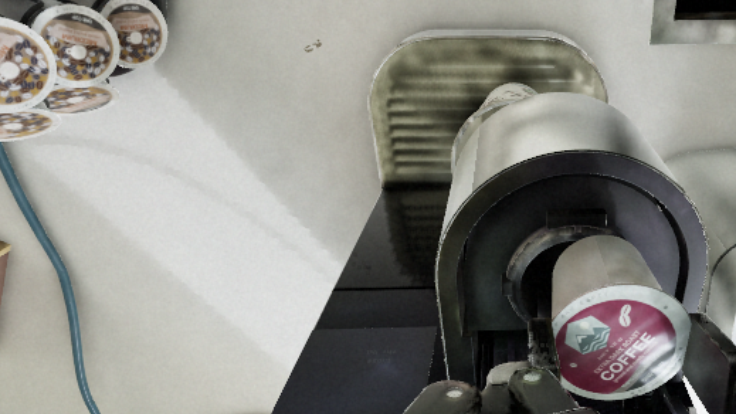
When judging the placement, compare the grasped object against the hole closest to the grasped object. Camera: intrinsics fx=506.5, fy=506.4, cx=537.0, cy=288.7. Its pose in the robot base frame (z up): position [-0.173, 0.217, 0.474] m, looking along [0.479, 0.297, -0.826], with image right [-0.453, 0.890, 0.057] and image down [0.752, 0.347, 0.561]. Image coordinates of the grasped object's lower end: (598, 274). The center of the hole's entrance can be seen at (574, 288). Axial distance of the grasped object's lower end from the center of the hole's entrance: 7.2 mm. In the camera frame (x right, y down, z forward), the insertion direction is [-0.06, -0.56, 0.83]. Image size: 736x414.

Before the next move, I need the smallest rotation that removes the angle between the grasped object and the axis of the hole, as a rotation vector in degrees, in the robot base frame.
[-1, 0, 0]
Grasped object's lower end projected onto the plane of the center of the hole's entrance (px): (595, 265)

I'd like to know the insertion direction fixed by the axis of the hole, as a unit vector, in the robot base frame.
[0.00, 0.00, -1.00]
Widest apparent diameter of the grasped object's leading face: 93 px
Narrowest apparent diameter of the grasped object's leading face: 77 px

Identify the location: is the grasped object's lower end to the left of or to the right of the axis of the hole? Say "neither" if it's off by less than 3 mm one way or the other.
Right

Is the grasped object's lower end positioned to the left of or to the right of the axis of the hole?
Right
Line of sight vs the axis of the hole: 35 degrees
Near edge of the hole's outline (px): (562, 242)

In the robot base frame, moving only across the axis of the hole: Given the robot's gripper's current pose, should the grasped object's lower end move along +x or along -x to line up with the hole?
+x

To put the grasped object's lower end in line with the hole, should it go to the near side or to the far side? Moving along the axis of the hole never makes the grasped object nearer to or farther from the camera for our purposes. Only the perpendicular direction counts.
Far side

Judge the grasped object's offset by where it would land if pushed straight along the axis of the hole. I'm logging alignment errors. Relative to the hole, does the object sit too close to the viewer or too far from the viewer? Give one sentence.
It sits too close to the viewer.
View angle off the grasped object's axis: 34 degrees

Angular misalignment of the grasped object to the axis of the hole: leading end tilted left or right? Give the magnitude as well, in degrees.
Right, 1 degree

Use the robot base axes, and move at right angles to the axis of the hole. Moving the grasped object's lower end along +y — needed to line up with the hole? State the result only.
No
